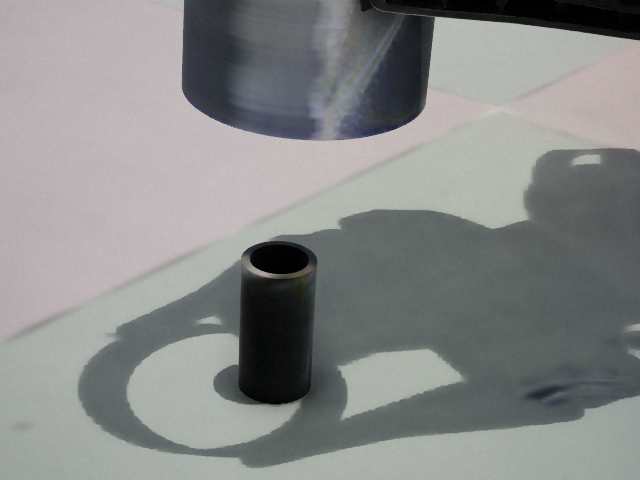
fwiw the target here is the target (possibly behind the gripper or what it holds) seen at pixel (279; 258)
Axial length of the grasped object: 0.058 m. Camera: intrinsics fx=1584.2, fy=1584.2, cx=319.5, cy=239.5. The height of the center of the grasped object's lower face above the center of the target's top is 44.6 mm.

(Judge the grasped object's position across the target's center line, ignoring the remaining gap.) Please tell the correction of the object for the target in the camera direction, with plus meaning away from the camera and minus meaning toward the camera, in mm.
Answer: +3.1 mm
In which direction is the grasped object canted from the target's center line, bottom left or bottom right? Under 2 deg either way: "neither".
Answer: neither
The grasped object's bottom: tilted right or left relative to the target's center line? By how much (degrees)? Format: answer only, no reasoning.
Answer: Left, 1.0 deg
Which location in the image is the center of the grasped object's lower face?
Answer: [304, 90]
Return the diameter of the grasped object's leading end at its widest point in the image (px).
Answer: 245 px
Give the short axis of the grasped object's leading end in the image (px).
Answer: 94 px
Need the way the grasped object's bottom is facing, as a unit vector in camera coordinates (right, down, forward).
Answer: [-0.07, 0.88, 0.47]
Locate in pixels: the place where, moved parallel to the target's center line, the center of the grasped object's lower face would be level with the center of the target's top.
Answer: [295, 265]
